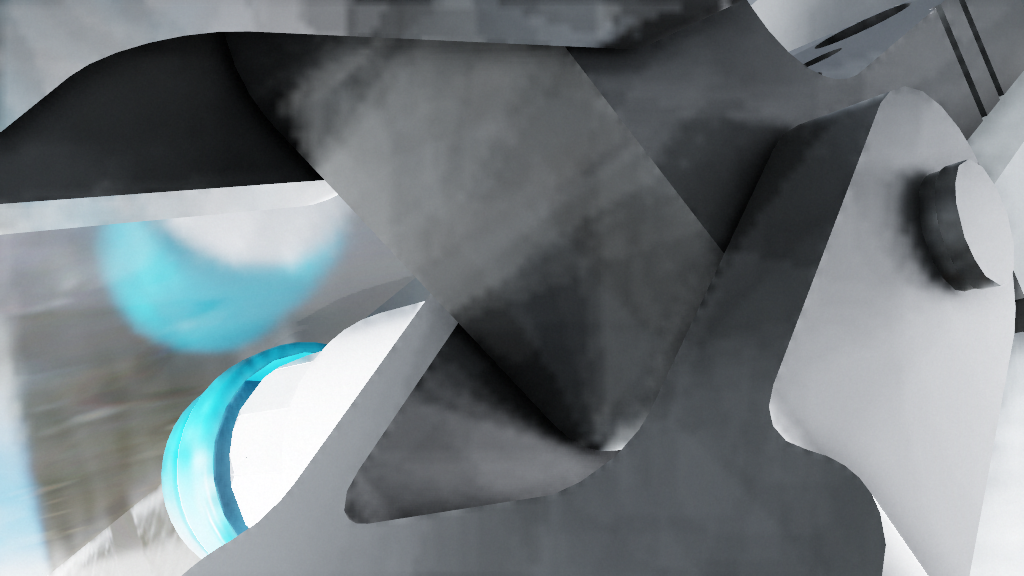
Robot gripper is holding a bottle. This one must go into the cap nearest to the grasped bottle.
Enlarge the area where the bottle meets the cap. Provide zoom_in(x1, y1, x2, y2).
zoom_in(130, 216, 490, 576)
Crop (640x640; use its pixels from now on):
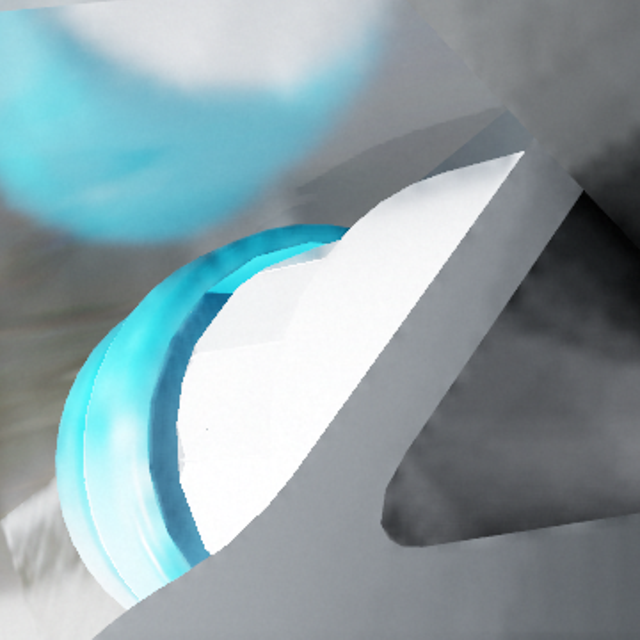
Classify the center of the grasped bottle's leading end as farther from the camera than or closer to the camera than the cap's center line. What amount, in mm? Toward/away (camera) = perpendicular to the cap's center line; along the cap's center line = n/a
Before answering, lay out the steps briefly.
Leading end at [353, 432], cap at [337, 438]
Gap along the axis ≈ 2.5 mm
Pushed straight in, it lands at [340, 434]
Its miss has a component of 3.2 px farther from the camera
Scale that way ≈ 10.17 px/mm
Offset = 3.2 / 10.17 = 0.3 mm
=> Farther, 0.3 mm
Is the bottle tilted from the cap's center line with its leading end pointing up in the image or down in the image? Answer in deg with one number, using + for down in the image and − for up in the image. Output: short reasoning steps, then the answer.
Leading end at [353, 432]
10 mm back along its center line: [409, 428]
If it were straight, that would be at [408, 421]
The difference has a component of 7.0 px down in the image
At about 11.96 px/mm, that's 7.0 / 11.96 = 0.6 mm
Its tail end leans asin(0.6 / 10) = 3° that way, so its leading end points up in the image
=> -3
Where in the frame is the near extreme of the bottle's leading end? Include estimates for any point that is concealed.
[174, 467]
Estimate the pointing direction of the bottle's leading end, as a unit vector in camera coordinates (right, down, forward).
[-0.60, 0.15, 0.79]
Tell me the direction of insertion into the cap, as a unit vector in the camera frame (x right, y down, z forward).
[-0.59, 0.21, 0.78]
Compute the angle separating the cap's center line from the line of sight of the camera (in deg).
27 deg
